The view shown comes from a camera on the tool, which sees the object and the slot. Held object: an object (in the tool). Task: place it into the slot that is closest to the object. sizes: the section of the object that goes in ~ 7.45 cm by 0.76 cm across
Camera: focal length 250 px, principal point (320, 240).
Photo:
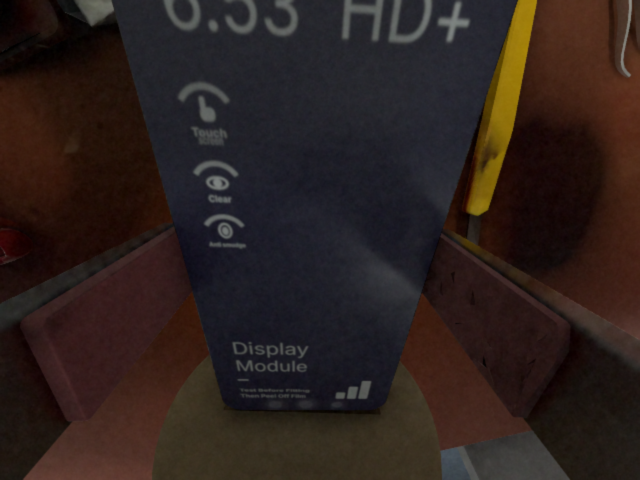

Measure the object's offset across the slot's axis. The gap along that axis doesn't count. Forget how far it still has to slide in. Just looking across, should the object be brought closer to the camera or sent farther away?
farther away
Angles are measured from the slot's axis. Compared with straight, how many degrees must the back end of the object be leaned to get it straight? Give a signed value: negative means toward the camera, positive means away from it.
+7°
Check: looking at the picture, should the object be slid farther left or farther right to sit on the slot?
Farther left
